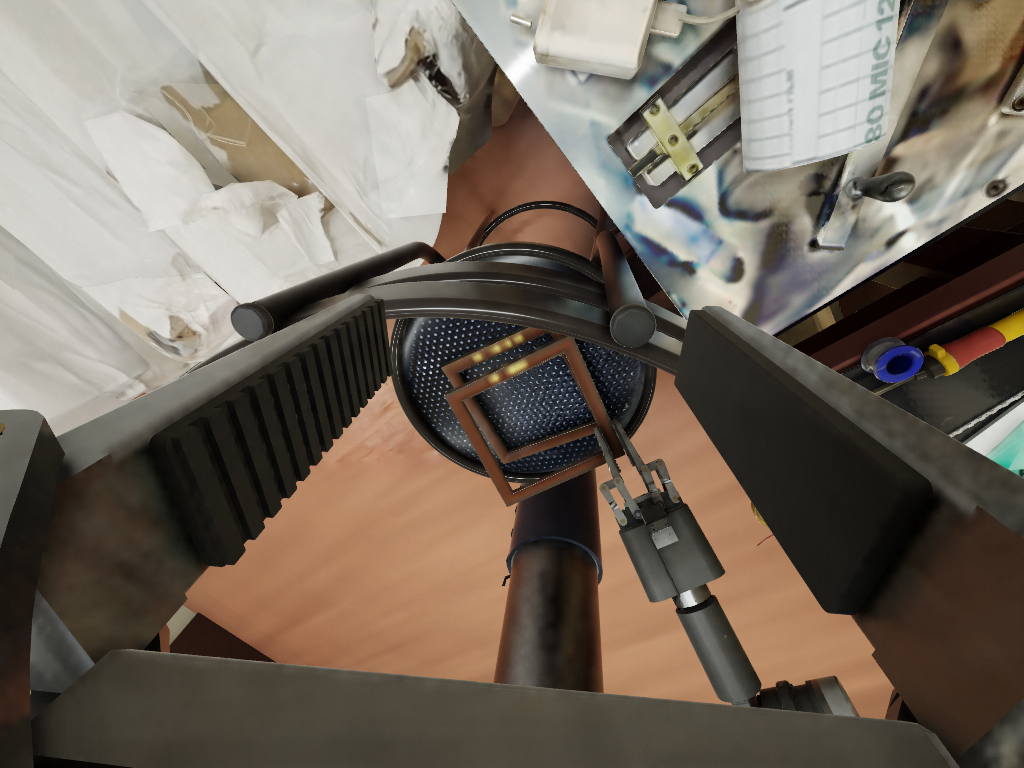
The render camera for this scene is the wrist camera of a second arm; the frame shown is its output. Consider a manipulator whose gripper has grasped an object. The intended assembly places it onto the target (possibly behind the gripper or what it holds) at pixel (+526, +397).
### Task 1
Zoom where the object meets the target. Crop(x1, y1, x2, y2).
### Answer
crop(340, 240, 660, 560)
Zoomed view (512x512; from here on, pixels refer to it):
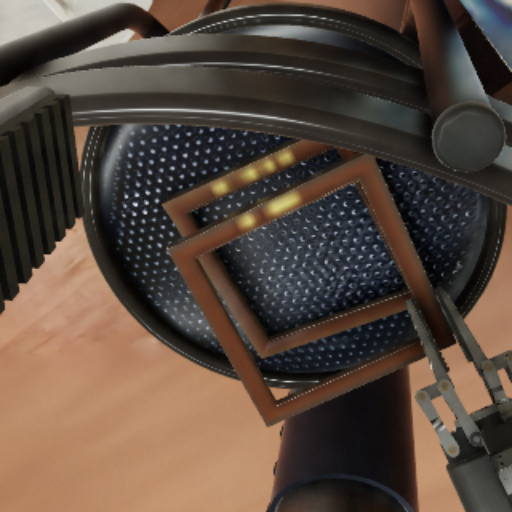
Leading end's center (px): [314, 291]
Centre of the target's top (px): [299, 252]
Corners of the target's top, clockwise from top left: [160, 204], [346, 118], [435, 300], [260, 359]
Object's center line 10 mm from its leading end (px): [315, 295]
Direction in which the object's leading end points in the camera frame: [-0.03, -0.27, 0.96]
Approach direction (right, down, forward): [0.14, -0.46, 0.88]
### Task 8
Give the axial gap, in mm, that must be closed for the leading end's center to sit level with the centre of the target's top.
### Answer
Unclear from this far: roughly 0 to 47 mm. A closer look would help.
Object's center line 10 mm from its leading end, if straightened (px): [313, 298]
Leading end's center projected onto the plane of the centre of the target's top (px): [317, 269]
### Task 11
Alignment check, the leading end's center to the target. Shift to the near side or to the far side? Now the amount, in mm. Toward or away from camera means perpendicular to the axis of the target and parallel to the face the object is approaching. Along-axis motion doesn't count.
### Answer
13.5 mm to the near side
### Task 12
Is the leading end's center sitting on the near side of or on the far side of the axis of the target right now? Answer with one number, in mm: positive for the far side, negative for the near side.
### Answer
+13.5
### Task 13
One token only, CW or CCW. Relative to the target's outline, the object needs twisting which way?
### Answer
CCW
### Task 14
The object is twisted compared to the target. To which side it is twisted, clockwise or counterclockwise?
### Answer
Clockwise
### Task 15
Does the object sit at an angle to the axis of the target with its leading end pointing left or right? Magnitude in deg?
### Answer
8.0° left
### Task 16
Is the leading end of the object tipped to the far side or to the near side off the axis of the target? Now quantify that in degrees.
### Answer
13.2° to the far side
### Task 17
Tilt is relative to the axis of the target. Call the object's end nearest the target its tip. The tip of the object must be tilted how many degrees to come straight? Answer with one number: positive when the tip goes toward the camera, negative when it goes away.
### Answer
+13.2°
